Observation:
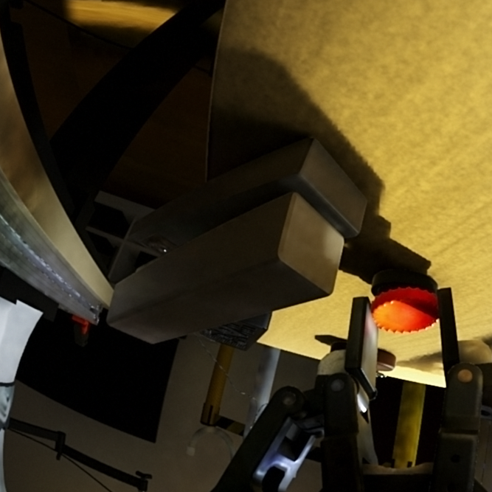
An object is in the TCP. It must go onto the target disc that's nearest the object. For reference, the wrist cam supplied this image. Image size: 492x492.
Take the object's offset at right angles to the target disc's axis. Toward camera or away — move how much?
4.2 mm away from the camera.
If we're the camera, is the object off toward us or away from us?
toward us
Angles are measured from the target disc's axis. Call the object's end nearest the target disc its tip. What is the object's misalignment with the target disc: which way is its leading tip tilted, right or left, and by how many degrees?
Left, 9 degrees
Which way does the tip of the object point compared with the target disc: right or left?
Left
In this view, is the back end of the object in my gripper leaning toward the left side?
No
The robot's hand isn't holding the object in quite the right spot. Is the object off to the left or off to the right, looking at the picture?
It's off to the right.
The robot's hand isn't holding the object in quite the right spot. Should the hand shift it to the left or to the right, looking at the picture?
It should shift it to the left.
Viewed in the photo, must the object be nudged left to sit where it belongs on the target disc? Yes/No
Yes
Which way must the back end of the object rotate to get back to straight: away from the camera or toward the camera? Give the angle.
Away from the camera, 12°
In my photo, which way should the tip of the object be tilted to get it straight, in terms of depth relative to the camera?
Toward the camera
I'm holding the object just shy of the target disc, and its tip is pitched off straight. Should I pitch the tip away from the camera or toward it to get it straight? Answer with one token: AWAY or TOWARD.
TOWARD
